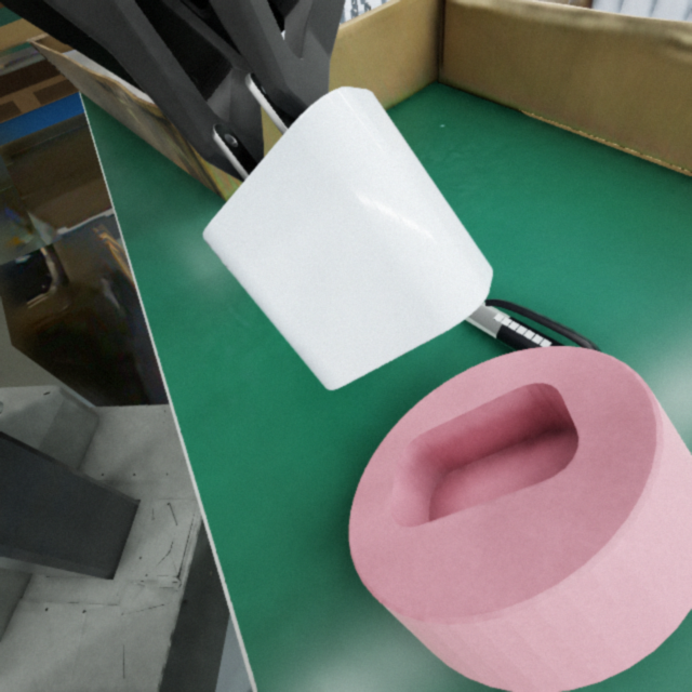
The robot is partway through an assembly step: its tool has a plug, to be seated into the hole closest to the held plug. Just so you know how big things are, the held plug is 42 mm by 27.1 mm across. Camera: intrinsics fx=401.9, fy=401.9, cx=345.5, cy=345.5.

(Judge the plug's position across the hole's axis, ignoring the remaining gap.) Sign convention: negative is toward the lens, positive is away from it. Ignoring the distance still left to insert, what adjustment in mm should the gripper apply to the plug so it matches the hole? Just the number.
1

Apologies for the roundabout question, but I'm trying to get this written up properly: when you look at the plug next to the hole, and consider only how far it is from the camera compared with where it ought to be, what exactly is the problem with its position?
It's too close to the camera

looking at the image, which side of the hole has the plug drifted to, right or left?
right

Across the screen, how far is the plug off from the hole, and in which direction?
5 mm to the right

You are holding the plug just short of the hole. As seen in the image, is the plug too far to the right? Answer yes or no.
Yes

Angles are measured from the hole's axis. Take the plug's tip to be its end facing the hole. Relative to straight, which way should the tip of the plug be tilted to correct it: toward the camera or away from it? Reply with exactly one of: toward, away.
away

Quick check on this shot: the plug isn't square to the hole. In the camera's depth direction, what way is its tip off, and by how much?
Toward the camera, 4°

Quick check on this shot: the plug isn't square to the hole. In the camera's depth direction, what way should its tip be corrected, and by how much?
Away from the camera, 4°
